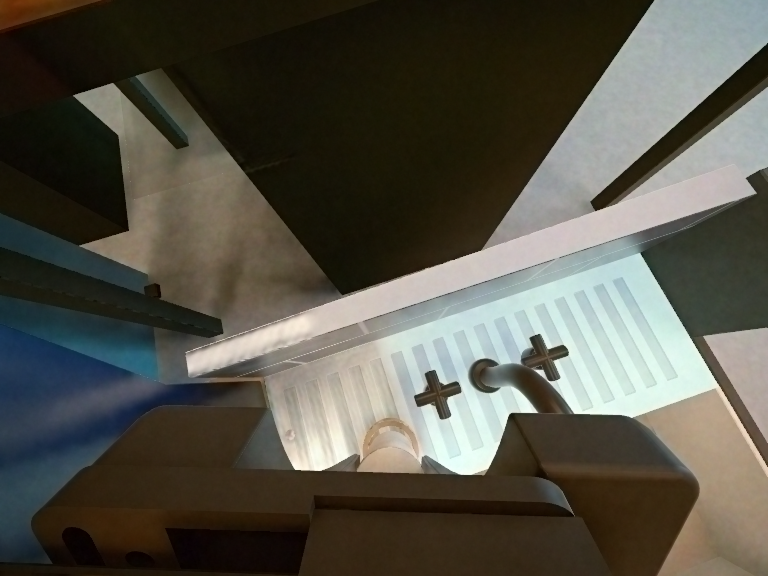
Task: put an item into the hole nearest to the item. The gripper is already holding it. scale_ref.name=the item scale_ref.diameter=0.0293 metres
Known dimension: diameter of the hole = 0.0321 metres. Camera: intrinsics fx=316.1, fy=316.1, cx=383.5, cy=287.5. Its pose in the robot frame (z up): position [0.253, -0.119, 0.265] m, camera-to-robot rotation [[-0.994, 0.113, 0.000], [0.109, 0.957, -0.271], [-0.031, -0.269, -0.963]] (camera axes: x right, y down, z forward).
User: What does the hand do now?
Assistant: Swing the item's back end 5° toward the bottom of the picture, pivoting on its leading end. Move the item 1.7 mm toward the bottom of the picture. Then slide it straight in.

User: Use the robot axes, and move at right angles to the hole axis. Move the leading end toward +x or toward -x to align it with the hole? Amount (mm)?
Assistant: 0.8 mm +x

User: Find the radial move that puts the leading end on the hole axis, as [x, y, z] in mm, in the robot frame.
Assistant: [0.8, 1.6, 0.0]

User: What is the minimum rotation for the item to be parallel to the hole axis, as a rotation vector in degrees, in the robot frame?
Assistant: [-5, 1, 0]
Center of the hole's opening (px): [390, 450]
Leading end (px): [391, 455]
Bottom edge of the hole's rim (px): [390, 476]
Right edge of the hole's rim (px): [413, 450]
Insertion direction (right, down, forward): [0.03, 0.27, 0.96]
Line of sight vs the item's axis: 7°
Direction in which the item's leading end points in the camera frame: [0.02, 0.35, 0.94]
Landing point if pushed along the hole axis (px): [391, 447]
